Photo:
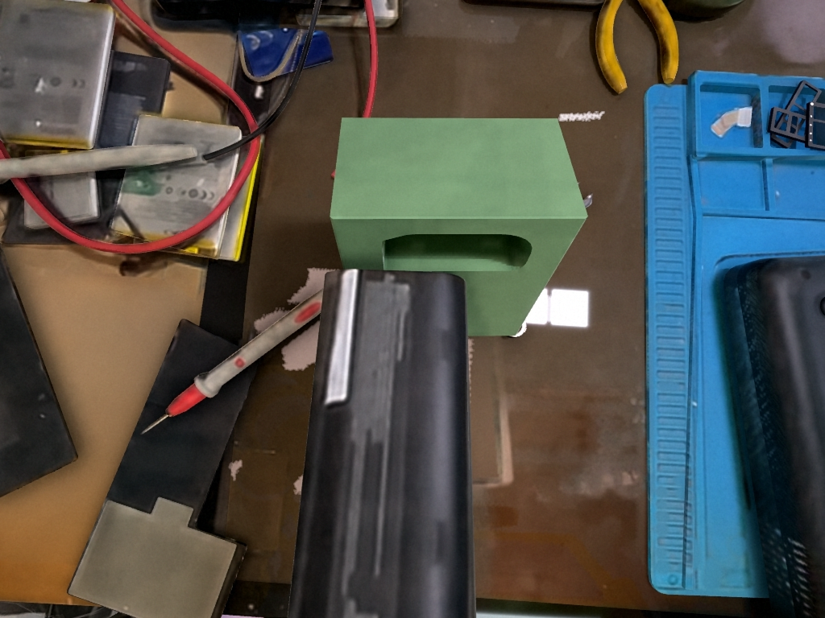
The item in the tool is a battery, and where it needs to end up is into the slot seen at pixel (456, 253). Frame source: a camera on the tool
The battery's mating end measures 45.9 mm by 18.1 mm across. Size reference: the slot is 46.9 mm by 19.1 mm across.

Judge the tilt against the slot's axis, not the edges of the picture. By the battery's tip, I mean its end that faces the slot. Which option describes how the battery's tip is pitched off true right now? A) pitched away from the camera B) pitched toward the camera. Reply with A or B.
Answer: B
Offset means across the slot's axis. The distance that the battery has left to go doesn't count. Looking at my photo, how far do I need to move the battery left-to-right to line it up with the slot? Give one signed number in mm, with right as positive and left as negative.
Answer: +20 mm
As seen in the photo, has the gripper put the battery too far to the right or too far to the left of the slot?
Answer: It has put it too far to the left.
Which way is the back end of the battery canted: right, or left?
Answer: It's canted left.
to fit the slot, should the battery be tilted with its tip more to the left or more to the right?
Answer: left
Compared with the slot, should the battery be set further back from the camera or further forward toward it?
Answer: Further forward
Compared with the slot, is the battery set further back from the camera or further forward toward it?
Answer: Further back
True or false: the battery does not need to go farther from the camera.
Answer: True
